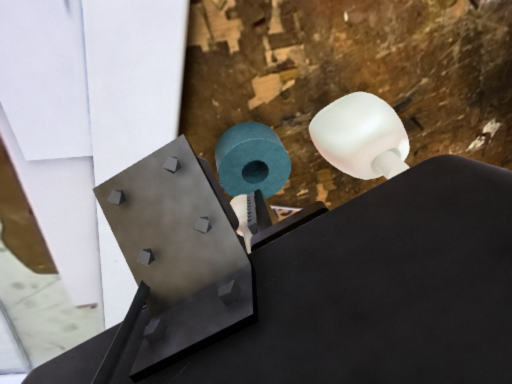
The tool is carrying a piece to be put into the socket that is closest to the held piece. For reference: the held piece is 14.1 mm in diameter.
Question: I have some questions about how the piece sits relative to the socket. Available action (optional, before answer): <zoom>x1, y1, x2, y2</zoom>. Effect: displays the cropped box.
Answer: <zoom>180, 140, 290, 250</zoom>
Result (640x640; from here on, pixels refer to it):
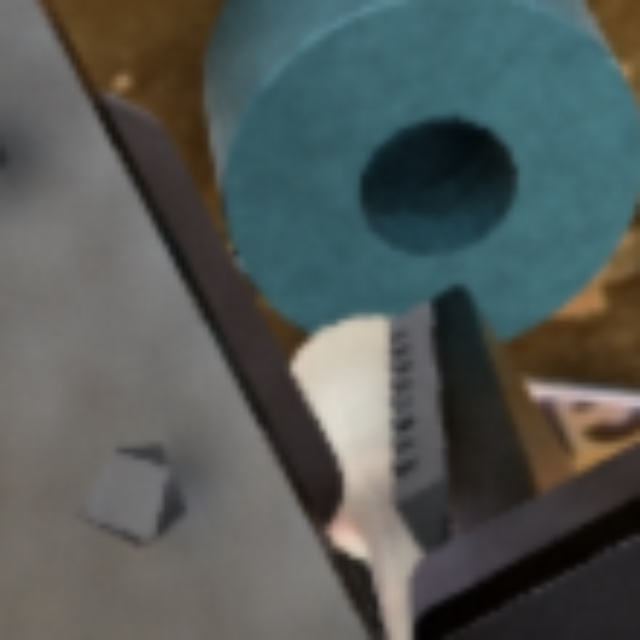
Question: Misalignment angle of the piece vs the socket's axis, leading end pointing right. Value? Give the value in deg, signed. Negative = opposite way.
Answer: 0
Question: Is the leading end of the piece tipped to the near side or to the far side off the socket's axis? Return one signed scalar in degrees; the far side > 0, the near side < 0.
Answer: 1
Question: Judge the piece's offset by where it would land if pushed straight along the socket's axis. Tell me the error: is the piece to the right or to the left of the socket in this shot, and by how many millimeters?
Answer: To the left, 12.0 millimeters
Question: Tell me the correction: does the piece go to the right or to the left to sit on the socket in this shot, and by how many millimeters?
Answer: To the right, 12.0 millimeters
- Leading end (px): (364, 381)
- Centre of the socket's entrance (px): (438, 188)
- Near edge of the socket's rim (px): (419, 121)
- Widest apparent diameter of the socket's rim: 162 px
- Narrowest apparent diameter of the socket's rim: 133 px
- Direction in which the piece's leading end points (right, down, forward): [-0.17, -0.56, 0.81]
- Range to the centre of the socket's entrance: 19.8 cm
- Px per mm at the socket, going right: 9.8
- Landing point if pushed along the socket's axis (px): (322, 211)
